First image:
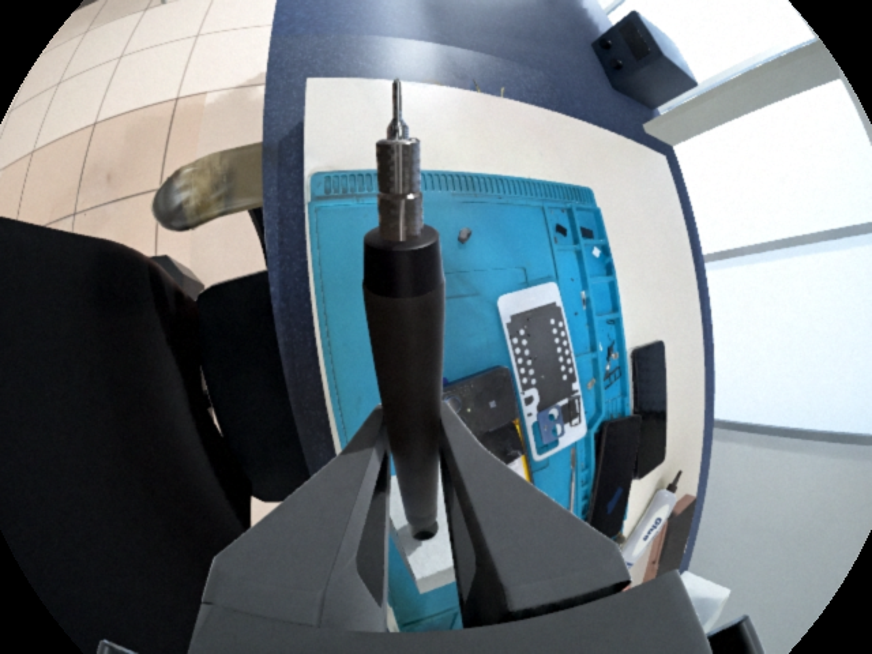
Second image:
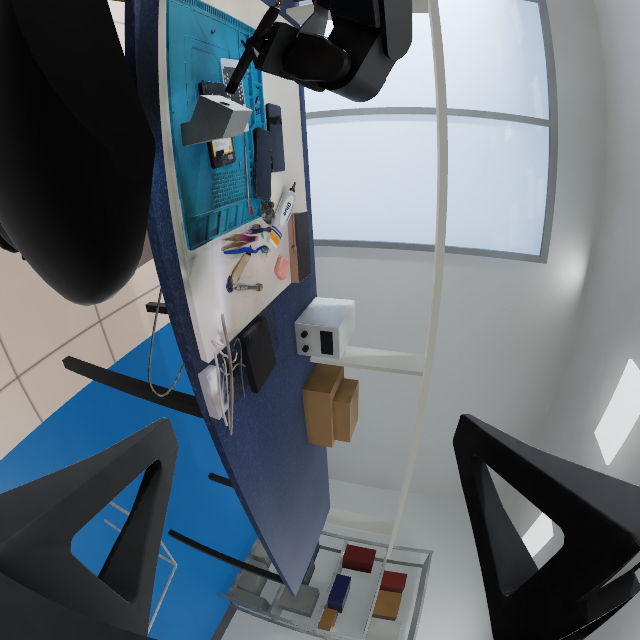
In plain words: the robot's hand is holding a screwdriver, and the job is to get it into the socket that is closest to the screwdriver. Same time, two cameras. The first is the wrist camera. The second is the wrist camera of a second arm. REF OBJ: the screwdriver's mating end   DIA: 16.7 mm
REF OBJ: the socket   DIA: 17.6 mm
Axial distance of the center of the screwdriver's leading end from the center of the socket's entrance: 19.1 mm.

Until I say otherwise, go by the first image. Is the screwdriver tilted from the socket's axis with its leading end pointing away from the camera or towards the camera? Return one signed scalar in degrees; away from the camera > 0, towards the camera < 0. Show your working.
If it were straight, the screwdriver would be seen about 24° from end-on
It's seen about 20° from end-on
Its back end leans 24 - 20 = 4° towards the camera, so its leading end points away from the camera
Final answer: 4
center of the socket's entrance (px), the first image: (422, 526)
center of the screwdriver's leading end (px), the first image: (421, 514)
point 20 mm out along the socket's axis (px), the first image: (421, 513)
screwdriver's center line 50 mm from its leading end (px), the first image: (417, 473)
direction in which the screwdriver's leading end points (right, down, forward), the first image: [-0.01, 0.79, 0.61]
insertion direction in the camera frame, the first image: [0.01, 0.83, 0.55]
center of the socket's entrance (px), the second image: (224, 103)
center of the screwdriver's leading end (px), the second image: (229, 92)
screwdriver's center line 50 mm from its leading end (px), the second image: (244, 63)
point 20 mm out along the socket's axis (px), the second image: (229, 91)
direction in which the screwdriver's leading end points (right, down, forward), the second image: [-0.50, 0.59, 0.63]
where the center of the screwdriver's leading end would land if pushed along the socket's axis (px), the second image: (225, 103)
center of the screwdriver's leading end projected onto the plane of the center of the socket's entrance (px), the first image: (422, 527)
